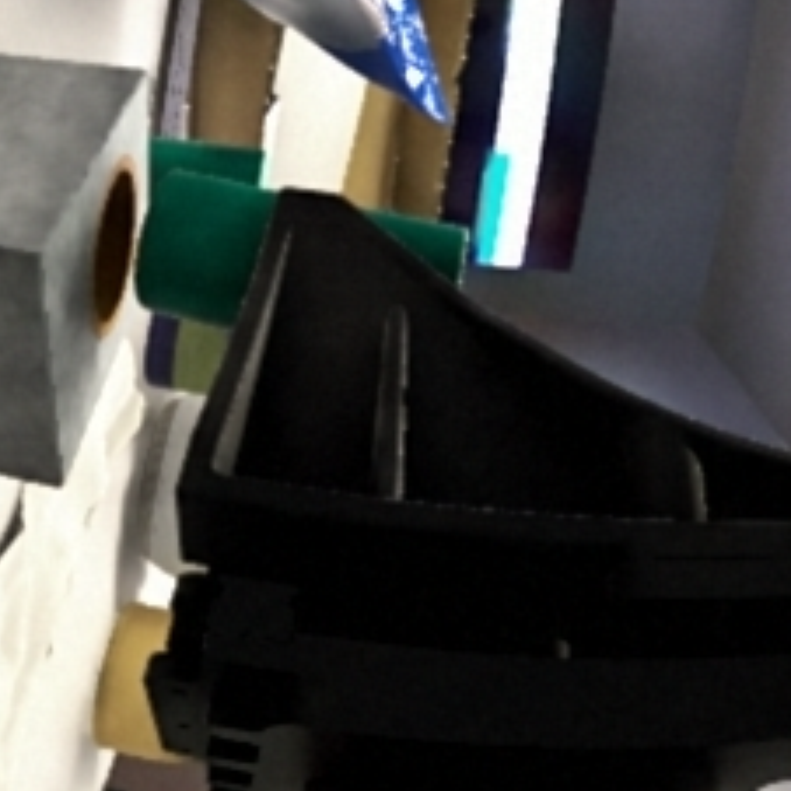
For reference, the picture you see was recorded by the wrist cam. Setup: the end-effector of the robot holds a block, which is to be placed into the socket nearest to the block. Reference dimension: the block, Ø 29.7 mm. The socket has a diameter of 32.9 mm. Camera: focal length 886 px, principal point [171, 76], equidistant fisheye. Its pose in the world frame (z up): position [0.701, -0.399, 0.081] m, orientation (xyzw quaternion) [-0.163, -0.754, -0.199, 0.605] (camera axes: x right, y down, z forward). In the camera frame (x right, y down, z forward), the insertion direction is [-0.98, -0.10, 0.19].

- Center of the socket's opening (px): [116, 246]
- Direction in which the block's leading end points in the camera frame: [-0.94, -0.17, 0.31]
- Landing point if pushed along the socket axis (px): [115, 232]
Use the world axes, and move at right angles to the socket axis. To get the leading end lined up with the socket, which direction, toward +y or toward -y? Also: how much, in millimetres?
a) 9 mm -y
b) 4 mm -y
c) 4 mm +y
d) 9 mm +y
c
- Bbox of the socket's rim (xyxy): [93, 168, 135, 323]
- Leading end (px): [159, 239]
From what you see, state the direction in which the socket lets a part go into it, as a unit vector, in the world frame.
[0.00, 0.00, -1.00]
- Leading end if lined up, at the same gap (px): [159, 253]
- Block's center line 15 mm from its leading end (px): [230, 255]
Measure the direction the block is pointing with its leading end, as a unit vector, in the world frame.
[-0.14, 0.00, -0.99]
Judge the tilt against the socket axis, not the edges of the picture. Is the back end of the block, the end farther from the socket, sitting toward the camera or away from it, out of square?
Toward the camera
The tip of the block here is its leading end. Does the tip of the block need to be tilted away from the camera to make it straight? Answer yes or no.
no
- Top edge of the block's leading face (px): [176, 168]
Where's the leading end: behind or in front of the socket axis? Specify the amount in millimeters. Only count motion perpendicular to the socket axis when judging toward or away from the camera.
Unclear from this view: somewhere between 6 mm in front and 8 mm behind. A closer look or another angle would help.
